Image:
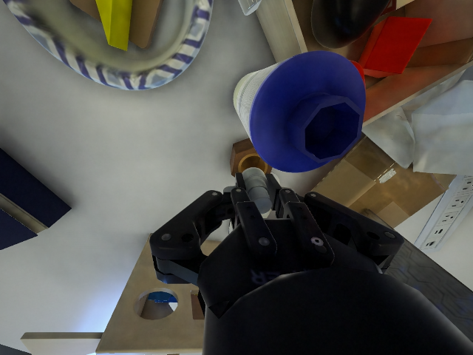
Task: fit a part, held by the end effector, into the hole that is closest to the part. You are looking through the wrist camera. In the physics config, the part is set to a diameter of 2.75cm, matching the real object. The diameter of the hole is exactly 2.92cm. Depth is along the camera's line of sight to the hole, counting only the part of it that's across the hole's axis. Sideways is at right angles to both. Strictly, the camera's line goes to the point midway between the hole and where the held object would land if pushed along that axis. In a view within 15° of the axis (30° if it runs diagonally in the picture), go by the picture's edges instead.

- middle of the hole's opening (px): (252, 167)
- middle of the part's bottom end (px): (252, 179)
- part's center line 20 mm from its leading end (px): (255, 188)
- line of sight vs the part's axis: 29°
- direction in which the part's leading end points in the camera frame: [-0.07, -0.45, 0.89]
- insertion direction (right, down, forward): [-0.09, -0.48, 0.87]
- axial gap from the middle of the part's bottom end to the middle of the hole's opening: 21 mm
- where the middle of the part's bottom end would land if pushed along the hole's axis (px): (249, 170)
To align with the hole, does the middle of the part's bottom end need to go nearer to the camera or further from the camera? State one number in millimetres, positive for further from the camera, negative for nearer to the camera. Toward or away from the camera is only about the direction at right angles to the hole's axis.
-2
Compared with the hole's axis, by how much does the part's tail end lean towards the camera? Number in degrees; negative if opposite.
3
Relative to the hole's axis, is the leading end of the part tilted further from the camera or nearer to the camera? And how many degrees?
3° further
